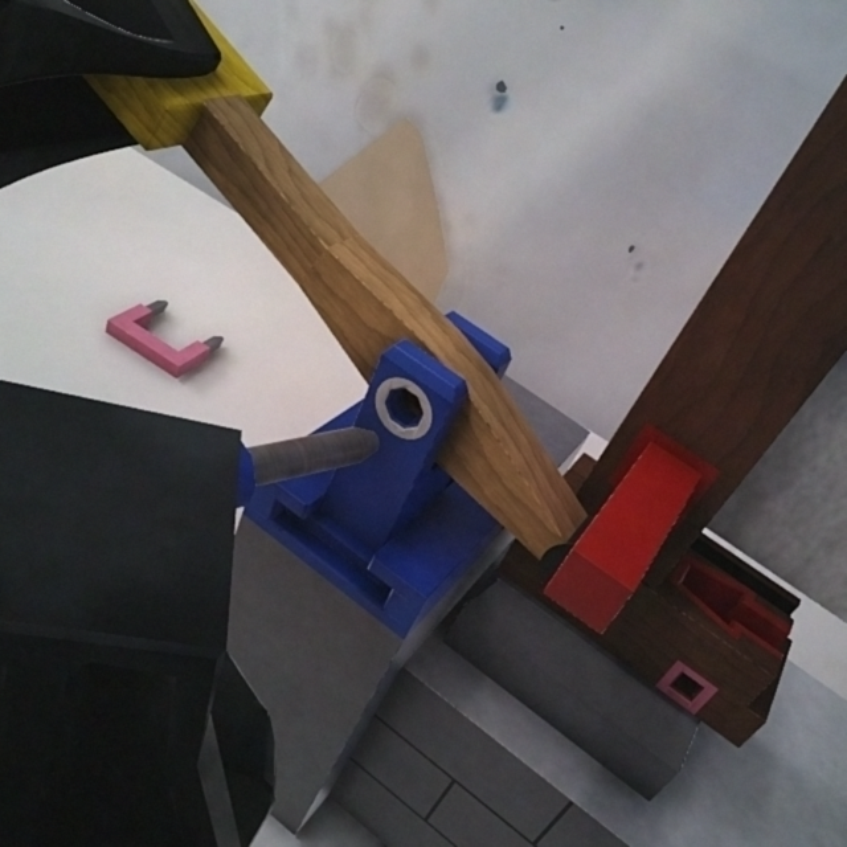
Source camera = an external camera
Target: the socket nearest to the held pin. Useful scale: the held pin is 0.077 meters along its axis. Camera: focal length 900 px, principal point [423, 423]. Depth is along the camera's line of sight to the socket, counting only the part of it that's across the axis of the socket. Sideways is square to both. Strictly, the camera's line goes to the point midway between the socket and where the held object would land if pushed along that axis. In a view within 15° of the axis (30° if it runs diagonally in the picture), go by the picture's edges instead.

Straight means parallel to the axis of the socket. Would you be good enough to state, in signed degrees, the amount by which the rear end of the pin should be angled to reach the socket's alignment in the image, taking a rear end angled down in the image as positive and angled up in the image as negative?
+19°

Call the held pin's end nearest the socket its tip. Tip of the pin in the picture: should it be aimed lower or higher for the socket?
higher

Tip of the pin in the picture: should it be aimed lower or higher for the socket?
higher

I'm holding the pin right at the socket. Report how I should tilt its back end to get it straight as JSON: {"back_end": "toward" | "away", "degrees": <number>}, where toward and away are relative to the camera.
{"back_end": "toward", "degrees": 8}

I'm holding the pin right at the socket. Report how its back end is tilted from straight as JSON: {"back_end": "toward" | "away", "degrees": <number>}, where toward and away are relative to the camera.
{"back_end": "away", "degrees": 8}

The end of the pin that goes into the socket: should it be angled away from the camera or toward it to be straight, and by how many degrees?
Away from the camera, 8°

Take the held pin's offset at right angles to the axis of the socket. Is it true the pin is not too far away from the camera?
No

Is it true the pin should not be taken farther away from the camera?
Yes

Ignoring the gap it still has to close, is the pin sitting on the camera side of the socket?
No

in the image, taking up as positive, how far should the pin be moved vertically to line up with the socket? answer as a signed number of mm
+2 mm

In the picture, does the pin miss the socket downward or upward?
It misses downward in the picture.

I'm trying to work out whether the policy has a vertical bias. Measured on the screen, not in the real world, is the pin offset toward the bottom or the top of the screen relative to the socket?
Bottom
